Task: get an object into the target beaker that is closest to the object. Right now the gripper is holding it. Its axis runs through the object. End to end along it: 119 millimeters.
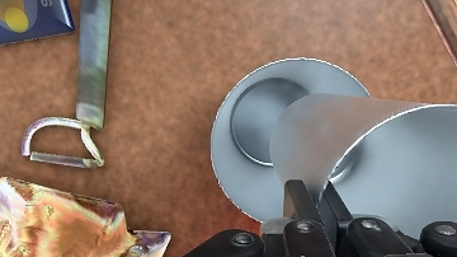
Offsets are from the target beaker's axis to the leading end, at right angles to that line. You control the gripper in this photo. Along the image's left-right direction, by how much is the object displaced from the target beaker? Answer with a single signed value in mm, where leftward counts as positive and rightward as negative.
-7.2 mm

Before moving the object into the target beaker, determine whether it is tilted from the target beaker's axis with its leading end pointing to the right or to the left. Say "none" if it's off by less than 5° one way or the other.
Left

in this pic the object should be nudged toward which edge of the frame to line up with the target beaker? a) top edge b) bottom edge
b

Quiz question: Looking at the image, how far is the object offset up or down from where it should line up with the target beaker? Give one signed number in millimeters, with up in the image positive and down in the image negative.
+7.3 mm

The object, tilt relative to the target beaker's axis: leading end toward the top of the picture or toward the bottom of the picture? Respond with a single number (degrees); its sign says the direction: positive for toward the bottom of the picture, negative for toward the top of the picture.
-4

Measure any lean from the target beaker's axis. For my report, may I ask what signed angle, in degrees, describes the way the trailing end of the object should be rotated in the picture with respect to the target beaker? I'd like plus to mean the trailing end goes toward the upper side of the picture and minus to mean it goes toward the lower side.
+4°
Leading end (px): (316, 142)
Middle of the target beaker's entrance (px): (296, 147)
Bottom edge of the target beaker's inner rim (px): (293, 227)
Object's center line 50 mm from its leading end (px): (349, 165)
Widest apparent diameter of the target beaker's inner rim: 172 px
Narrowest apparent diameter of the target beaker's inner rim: 165 px
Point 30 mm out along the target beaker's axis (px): (304, 155)
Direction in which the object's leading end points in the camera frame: [-0.11, -0.30, 0.95]
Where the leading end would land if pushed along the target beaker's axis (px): (308, 135)
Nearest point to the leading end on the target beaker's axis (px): (303, 154)
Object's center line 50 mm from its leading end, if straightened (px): (337, 159)
